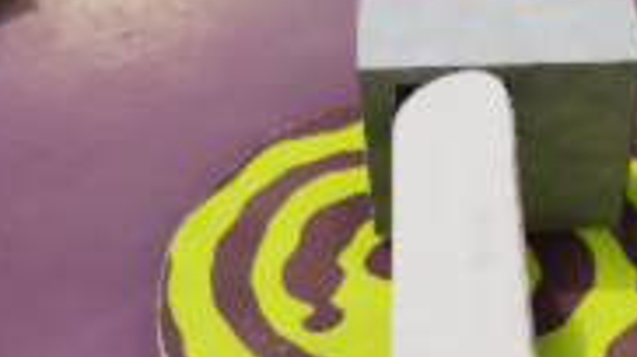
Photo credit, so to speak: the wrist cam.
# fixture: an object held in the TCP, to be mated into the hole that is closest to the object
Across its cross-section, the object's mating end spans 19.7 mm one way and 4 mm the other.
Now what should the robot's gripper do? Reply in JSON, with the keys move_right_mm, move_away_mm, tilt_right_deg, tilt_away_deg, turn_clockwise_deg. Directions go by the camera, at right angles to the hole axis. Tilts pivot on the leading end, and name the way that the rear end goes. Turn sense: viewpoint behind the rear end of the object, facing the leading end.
{"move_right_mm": 0.3, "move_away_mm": 3.3, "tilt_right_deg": 0, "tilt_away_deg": 1, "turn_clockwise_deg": 19}
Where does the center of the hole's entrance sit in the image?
[453, 96]
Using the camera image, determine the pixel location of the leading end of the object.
[451, 84]
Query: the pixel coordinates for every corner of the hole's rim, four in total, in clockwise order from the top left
[391, 85], [515, 81], [514, 108], [393, 111]
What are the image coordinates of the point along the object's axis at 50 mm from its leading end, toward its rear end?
[459, 296]
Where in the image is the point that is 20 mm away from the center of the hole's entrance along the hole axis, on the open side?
[457, 173]
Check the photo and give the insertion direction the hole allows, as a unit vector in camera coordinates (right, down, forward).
[-0.03, -0.80, 0.60]
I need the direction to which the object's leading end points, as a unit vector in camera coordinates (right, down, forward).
[-0.03, -0.79, 0.61]
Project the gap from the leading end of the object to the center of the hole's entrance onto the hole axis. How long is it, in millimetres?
1.0 mm
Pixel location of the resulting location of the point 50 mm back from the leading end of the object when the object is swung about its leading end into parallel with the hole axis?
[461, 300]
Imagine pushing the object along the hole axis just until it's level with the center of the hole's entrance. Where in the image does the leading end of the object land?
[450, 80]
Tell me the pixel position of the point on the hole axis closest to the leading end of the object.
[453, 100]
